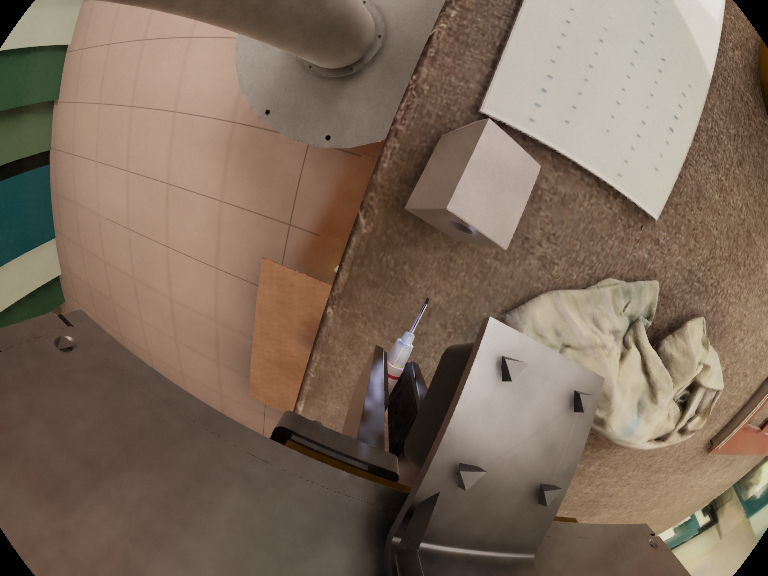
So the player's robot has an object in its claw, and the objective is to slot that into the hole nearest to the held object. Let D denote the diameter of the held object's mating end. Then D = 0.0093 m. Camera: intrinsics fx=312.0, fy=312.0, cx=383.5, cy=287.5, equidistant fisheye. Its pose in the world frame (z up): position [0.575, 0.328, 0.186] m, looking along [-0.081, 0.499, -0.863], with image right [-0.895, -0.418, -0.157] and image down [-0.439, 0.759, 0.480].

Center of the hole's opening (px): (460,227)
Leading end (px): (428,297)
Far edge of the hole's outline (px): (459,229)
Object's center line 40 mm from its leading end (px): (390,370)
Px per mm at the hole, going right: 2.3
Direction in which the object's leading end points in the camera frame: [0.45, -0.89, -0.06]
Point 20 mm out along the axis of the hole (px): (440,267)
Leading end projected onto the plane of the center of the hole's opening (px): (460,232)
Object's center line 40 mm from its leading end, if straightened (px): (390,371)
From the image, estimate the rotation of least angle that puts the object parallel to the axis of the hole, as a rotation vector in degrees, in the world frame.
[0, 0, 0]
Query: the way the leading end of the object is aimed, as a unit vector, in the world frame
[0.00, -0.90, -0.44]
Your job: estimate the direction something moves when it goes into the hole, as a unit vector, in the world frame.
[0.00, -0.90, -0.44]
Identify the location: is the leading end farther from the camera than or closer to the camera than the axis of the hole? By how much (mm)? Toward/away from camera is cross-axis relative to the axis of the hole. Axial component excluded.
Farther, 10 mm
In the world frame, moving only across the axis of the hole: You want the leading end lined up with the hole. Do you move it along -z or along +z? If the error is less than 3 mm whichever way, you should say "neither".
+z
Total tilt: 0°
